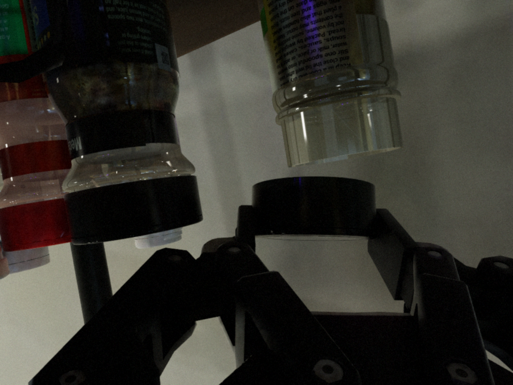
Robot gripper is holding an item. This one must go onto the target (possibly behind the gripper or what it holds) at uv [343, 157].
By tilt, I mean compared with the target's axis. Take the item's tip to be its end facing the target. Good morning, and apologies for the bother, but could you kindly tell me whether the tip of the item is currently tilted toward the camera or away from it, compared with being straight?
Away
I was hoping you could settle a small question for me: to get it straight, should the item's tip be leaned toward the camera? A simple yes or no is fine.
Yes
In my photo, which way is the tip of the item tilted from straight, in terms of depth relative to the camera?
Away from the camera
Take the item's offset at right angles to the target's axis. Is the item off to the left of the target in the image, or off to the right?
It's off to the left.
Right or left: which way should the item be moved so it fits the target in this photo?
right
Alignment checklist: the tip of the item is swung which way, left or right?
right
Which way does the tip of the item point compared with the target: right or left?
Right
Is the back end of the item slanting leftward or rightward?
It slants leftward.
